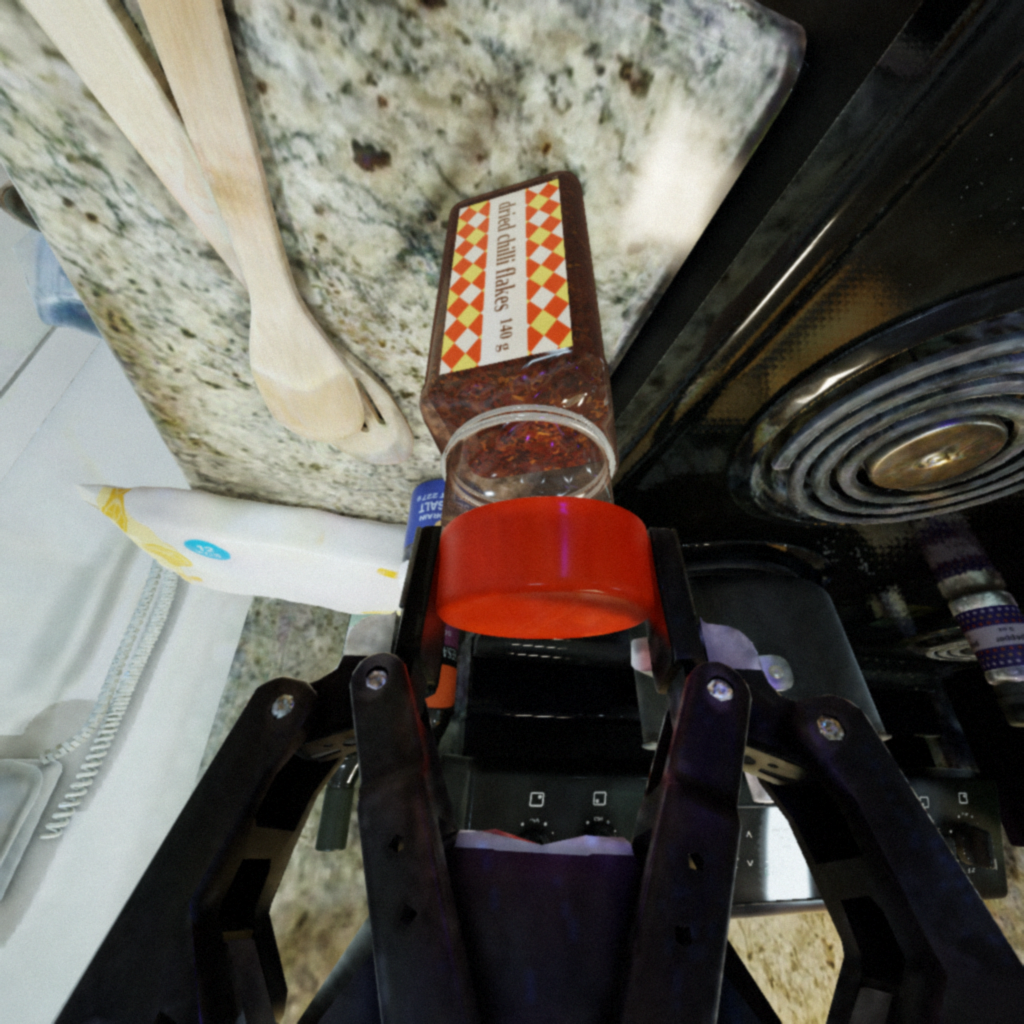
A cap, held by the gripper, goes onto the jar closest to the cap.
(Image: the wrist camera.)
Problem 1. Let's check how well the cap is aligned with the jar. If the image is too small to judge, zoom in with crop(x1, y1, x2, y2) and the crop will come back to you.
crop(430, 350, 760, 680)
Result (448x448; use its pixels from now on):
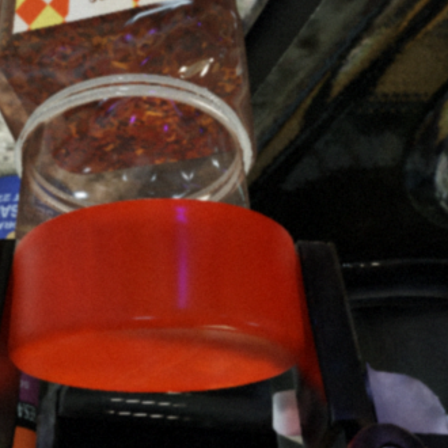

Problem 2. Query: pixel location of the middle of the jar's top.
(133, 247)

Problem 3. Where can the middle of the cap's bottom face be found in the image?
(152, 259)

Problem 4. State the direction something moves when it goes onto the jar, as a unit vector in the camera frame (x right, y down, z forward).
[0.01, -0.86, 0.51]

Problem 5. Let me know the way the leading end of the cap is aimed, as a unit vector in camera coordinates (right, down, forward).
[0.01, -0.90, 0.44]

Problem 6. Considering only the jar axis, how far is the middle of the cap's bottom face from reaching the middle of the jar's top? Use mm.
4.4 mm

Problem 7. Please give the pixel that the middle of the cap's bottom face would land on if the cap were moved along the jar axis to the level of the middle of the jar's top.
(151, 241)

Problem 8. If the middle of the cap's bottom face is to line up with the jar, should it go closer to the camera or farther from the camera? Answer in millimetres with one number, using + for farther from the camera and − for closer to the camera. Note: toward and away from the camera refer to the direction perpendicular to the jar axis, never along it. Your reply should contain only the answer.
2.5

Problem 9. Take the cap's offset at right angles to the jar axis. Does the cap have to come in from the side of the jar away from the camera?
No

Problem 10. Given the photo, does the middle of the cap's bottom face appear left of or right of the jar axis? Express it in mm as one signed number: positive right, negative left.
4.0

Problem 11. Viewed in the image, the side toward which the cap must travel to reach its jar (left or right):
Left

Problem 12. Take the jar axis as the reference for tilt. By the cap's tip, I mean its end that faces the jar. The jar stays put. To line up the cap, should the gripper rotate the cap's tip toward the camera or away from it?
Rotate the tip 4° away from the camera.

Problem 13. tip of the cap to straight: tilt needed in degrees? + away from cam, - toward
+4°

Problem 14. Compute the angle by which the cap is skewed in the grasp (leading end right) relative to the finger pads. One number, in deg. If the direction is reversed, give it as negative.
-1
